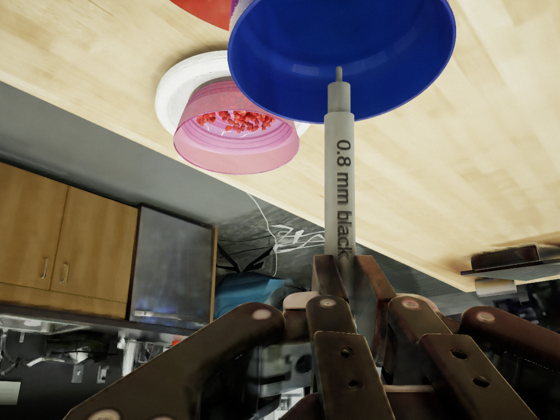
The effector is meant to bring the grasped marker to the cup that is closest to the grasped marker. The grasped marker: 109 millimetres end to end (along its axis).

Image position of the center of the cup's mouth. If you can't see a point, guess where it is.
(338, 60)

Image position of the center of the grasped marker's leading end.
(338, 66)

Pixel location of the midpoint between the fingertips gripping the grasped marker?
(340, 281)

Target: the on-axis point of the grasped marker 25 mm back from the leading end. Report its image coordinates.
(339, 127)

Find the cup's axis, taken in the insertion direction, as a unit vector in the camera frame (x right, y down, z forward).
[-0.02, -0.92, 0.38]

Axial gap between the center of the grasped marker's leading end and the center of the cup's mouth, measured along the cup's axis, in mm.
2 mm

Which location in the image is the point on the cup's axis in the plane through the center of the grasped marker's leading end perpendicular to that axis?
(339, 65)

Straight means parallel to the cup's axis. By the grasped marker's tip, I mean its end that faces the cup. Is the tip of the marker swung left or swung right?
It's swung right.

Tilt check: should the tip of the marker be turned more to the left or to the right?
left

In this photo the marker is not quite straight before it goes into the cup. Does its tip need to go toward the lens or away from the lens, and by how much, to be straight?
Away from the lens, 15°

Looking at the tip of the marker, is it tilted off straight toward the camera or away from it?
Toward
